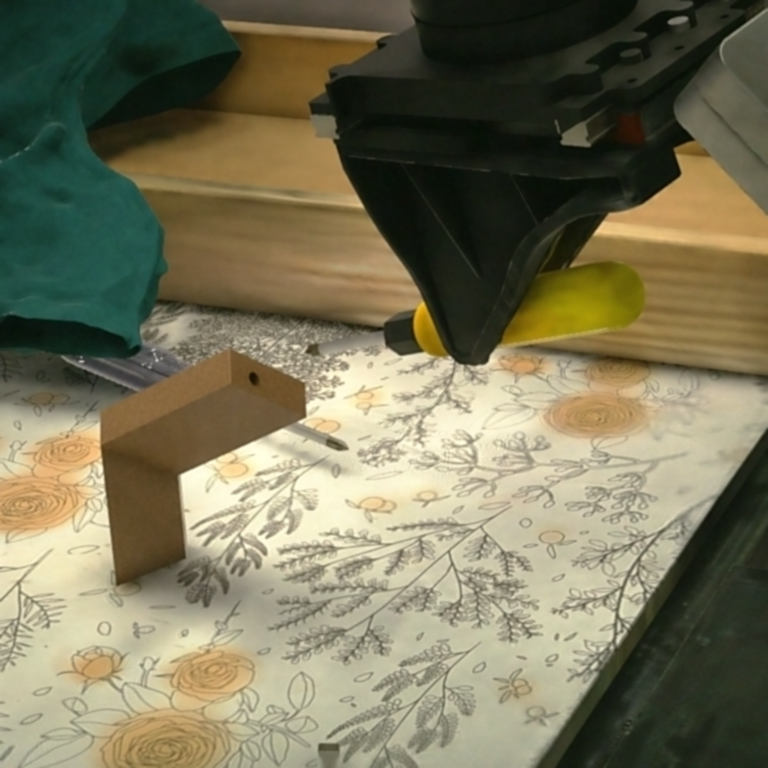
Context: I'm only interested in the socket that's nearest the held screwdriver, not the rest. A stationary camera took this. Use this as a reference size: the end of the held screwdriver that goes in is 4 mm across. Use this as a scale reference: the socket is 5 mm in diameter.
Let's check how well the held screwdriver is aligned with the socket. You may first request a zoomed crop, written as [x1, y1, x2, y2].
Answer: [220, 270, 420, 470]
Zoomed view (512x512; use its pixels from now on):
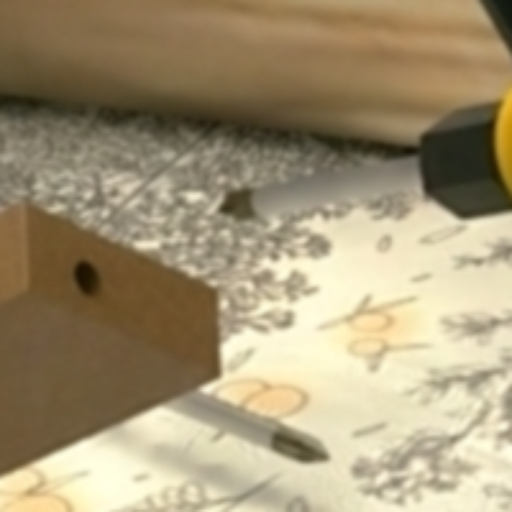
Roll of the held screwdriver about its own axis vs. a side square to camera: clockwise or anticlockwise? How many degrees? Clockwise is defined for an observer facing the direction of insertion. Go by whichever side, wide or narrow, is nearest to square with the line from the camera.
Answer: Can't tell exactly from this view: probably between 43 degrees clockwise and 12 degrees clockwise. I'd look again from closer, or from another side.
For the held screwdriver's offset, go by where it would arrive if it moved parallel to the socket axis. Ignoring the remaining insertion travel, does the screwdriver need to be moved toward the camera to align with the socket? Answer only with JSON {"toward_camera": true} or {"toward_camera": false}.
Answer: {"toward_camera": true}
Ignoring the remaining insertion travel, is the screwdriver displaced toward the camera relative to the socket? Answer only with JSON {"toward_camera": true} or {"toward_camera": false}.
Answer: {"toward_camera": false}
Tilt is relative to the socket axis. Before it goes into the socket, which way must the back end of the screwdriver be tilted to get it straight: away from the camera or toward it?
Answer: The back end must be tilted 17° away from the camera.
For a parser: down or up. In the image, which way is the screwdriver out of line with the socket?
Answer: up
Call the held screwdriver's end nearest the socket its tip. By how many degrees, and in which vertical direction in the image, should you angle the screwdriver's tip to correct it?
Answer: 9° down
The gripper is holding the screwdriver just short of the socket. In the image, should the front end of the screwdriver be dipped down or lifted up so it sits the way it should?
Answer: down
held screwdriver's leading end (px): (220, 208)
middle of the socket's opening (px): (87, 279)
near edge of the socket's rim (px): (76, 284)
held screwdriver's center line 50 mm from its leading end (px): (478, 161)
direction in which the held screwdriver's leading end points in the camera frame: [-0.63, 0.10, 0.77]
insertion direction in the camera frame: [-0.75, 0.34, 0.57]
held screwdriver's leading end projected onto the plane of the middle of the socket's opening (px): (96, 268)
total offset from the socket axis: 2.7 mm
